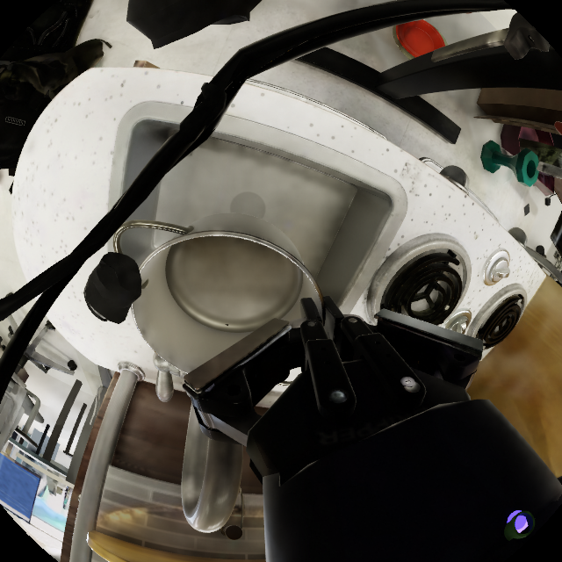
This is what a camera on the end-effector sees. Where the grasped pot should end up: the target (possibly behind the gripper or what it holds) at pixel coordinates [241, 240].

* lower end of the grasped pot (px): (233, 277)
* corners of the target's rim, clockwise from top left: (134, 117), (398, 200), (323, 334), (119, 282)
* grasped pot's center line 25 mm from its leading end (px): (230, 294)
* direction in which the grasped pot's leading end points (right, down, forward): [-0.06, -0.54, 0.84]
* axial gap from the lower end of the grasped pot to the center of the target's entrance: 13.6 mm
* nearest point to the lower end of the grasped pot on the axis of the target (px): (239, 247)
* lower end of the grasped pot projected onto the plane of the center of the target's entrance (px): (235, 269)
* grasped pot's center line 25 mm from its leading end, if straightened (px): (229, 294)

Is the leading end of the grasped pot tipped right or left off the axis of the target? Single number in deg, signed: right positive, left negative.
-1

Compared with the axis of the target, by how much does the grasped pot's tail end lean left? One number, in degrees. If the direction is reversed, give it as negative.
-1

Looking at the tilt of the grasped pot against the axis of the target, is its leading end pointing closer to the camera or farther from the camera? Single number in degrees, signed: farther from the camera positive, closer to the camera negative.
0

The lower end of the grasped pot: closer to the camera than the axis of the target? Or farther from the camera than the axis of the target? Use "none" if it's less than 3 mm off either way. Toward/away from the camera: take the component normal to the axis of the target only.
farther
